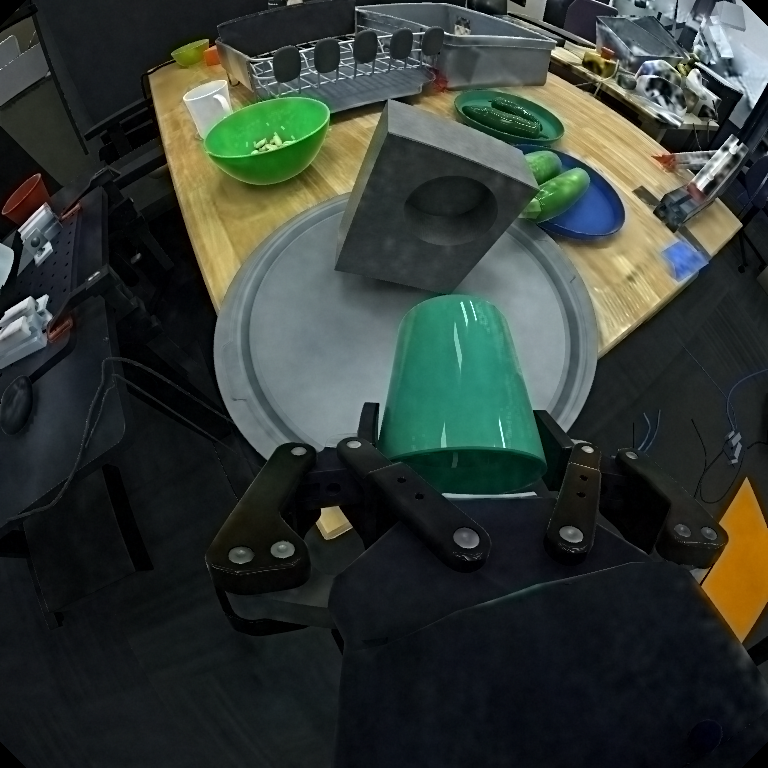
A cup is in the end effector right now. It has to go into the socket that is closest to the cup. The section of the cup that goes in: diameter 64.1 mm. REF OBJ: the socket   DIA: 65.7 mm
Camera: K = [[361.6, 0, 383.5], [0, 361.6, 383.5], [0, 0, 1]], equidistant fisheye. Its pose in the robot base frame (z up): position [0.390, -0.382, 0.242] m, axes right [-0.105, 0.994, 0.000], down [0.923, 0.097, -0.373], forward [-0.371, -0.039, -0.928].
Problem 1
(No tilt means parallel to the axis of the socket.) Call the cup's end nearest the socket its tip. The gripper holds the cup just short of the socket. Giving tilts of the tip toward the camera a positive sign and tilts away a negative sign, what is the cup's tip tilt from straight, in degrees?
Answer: -8°
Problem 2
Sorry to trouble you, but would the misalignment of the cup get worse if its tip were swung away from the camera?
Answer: Yes
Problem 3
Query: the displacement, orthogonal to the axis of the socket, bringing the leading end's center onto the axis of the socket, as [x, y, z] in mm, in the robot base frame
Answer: [-0.8, 7.9, -1.7]
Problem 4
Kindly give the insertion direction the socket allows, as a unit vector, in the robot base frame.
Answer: [-0.99, -0.10, 0.00]
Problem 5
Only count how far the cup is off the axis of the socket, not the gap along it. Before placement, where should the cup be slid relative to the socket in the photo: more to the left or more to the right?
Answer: It should be slid more to the right.
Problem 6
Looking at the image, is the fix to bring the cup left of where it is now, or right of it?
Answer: The fix is to bring it right.
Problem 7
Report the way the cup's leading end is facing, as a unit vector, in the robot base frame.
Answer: [-0.99, -0.03, -0.13]
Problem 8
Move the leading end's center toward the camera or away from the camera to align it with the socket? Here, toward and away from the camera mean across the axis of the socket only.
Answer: Away
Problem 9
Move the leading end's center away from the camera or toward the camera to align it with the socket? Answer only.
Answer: Away
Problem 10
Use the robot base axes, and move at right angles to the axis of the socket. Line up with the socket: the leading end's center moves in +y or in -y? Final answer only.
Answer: +y
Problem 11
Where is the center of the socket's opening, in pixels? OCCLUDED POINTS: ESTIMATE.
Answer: (450, 213)
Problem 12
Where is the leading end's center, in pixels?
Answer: (454, 328)
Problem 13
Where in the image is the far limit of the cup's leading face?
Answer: (457, 356)
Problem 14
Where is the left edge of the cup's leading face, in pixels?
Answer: (403, 332)
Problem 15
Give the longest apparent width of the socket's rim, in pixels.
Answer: 95 px
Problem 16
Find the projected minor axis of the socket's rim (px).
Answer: 69 px
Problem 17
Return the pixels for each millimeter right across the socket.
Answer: 1.4
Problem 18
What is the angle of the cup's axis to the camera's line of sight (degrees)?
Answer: 51°
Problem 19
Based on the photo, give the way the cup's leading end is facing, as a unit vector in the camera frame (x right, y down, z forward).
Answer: [0.07, -0.87, 0.49]
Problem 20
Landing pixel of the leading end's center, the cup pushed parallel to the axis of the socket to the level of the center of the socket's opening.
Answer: (439, 211)
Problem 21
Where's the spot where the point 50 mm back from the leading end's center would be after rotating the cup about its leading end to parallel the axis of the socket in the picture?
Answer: (461, 418)
